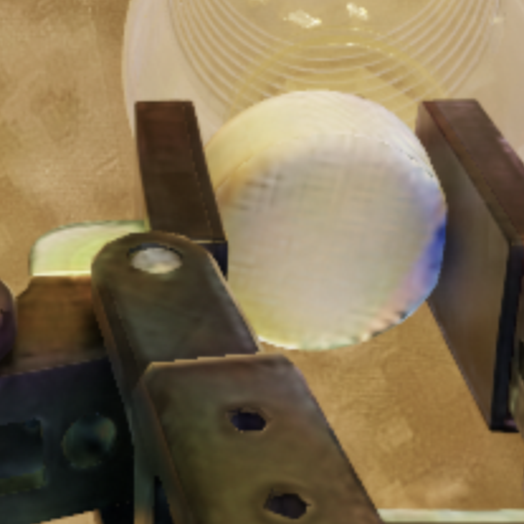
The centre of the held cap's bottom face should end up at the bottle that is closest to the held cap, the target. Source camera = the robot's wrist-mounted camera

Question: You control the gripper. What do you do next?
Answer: Tilt the held cap's back end 10 degrees left and 10 degrees toward the camera, pivoting on its leading end. Move the held cap 3.8 mm right. Then push it straight on.
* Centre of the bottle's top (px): [340, 176]
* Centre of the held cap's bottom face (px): [308, 201]
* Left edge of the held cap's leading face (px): [183, 211]
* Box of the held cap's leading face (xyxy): [183, 89, 433, 305]
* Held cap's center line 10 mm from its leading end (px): [323, 246]
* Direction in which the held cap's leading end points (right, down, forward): [0.00, -0.41, 0.91]
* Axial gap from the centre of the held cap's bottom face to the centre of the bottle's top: 6.4 mm
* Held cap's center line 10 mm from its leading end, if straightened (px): [307, 233]
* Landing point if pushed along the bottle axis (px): [308, 182]
